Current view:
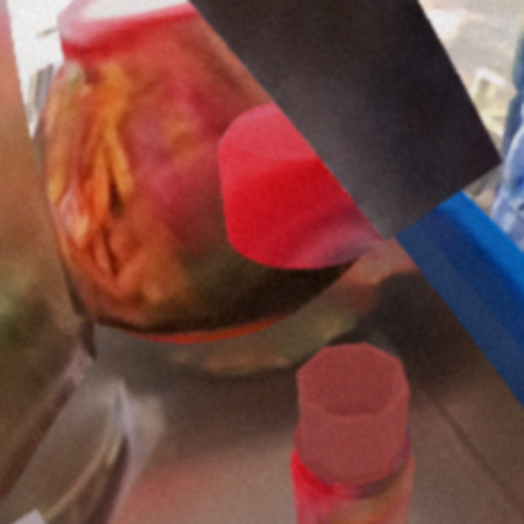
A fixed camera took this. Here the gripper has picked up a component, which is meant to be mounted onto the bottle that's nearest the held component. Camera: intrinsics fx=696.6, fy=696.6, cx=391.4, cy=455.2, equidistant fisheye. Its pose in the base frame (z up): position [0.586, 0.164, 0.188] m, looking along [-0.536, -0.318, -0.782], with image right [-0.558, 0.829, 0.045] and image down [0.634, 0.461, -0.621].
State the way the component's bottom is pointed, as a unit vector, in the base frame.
[0.00, 0.01, -1.00]
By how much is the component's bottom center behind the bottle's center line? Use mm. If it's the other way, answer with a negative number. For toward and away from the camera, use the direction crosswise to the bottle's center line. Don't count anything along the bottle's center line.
6.2
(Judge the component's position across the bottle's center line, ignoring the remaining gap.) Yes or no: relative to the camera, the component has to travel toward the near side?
Yes
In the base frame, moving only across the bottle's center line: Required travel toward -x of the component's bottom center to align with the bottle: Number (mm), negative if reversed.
0.0
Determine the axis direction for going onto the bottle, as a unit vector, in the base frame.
[0.00, 0.00, -1.00]
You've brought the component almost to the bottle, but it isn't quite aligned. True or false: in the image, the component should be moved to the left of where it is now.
False
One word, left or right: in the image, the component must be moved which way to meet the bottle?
right
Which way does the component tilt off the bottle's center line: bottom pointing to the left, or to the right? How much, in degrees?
0.4 degrees right
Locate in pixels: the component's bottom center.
(308, 223)
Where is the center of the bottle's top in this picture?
(352, 380)
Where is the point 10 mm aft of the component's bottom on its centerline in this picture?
(306, 175)
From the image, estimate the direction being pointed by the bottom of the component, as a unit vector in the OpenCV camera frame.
[-0.04, 0.62, 0.78]
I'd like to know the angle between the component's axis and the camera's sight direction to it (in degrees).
57.7
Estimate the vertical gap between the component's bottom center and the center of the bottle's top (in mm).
34.1
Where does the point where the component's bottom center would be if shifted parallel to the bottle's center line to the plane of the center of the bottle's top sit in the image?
(313, 360)
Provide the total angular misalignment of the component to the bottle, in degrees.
0.5
